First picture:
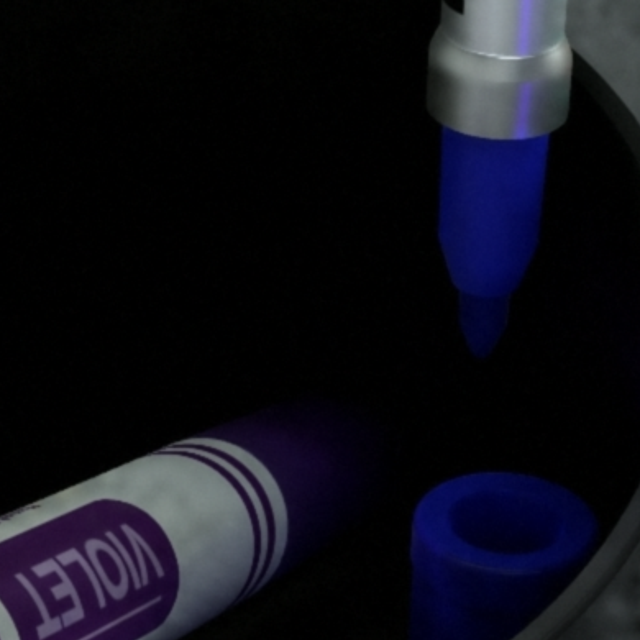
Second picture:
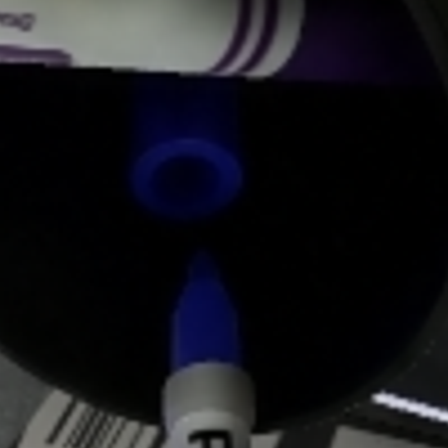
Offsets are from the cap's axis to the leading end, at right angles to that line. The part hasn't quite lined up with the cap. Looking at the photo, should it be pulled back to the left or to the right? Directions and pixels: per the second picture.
It should be pulled back to the left.
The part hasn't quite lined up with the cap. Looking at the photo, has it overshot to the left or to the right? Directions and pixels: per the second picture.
It has overshot to the right.
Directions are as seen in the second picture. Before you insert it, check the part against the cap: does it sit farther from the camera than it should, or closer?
Closer
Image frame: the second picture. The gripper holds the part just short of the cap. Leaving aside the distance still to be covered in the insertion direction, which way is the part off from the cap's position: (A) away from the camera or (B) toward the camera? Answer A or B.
B
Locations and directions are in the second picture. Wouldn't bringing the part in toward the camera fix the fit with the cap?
No
